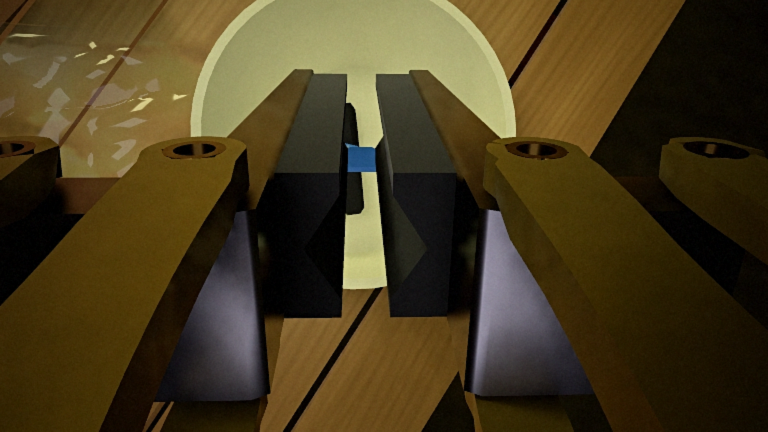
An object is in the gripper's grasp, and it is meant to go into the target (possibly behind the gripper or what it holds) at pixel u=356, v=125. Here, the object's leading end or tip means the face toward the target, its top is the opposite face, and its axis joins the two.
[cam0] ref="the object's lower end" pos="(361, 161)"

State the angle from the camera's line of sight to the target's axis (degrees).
14
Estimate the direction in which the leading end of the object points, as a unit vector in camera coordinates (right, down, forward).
[-0.05, 0.20, 0.98]
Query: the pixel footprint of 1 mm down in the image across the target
3.3
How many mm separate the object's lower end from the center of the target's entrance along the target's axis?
Unclear when looking along the axis: roughly 28 to 46 mm. A side view would settle it.
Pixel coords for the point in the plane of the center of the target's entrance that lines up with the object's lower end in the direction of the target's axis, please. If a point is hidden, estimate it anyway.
(358, 181)
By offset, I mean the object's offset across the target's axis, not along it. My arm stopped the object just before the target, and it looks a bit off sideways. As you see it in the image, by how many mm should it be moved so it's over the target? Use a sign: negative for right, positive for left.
+1 mm
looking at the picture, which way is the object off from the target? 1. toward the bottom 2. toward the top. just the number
1
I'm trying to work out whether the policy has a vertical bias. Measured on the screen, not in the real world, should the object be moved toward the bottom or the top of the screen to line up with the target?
Top
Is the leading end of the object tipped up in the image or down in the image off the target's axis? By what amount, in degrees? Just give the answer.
6° down
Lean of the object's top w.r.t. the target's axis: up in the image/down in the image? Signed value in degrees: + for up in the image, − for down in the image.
6
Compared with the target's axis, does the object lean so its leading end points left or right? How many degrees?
1° right
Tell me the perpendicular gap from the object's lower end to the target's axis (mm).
17
